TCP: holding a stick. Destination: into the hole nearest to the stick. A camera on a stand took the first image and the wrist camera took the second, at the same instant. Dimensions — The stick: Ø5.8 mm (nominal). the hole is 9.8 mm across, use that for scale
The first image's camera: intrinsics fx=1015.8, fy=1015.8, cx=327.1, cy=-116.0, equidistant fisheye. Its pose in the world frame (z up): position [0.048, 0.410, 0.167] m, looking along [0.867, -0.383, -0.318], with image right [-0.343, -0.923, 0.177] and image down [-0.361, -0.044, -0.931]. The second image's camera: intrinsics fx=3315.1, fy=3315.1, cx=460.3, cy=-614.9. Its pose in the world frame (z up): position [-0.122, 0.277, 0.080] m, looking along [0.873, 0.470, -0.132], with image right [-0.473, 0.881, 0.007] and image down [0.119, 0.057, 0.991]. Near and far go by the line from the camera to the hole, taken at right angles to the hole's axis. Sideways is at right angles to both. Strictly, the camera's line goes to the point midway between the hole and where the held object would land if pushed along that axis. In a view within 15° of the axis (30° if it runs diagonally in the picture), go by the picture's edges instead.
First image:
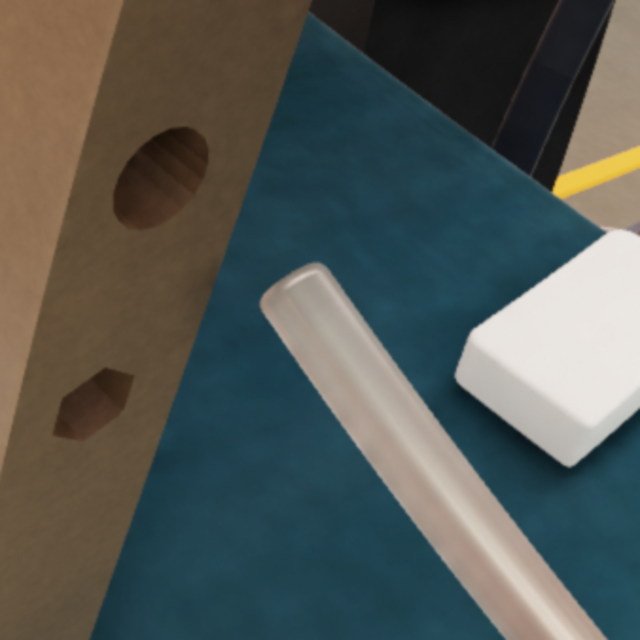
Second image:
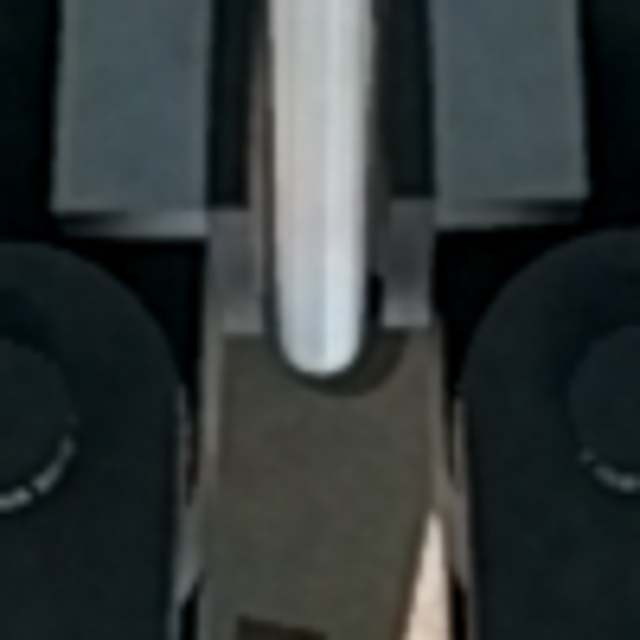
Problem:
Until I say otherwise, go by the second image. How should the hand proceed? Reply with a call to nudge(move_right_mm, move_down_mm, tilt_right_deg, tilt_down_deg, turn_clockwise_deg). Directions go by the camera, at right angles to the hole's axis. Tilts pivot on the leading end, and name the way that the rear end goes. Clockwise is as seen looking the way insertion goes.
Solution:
nudge(1.7, 1.7, 0, 26, 0)
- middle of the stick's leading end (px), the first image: (287, 279)
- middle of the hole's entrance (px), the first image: (162, 179)
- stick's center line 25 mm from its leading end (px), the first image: (482, 545)
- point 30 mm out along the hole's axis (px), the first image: (453, 404)
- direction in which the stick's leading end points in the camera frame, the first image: [-0.56, -0.72, 0.41]
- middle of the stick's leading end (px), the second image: (320, 336)
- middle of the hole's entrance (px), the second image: (343, 332)
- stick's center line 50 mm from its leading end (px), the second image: (320, 76)
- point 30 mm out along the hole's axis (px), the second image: (342, 399)
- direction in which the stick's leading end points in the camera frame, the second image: [-0.04, 0.55, 0.83]
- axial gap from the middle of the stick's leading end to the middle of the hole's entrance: 0.013 m
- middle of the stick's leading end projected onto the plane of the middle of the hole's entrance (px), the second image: (321, 310)
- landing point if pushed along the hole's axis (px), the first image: (176, 189)

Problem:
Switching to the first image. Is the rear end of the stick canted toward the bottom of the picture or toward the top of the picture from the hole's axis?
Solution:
down
